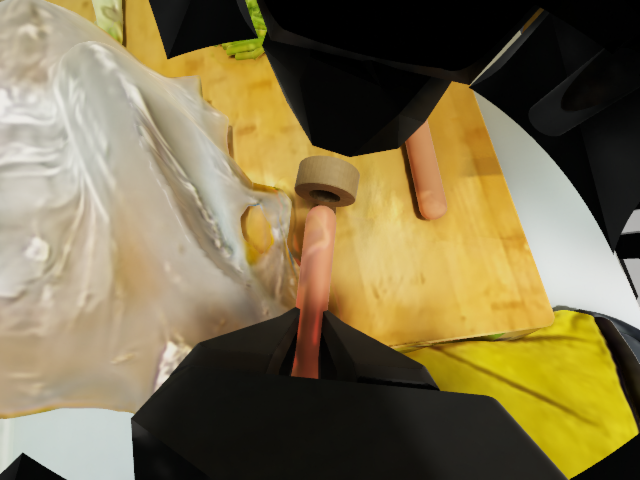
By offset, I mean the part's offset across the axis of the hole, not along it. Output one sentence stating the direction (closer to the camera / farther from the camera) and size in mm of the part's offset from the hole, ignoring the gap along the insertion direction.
The part is 3 mm closer to the camera.
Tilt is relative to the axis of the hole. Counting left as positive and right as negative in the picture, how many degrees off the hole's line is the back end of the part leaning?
-5°
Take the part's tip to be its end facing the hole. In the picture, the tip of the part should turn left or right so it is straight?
right
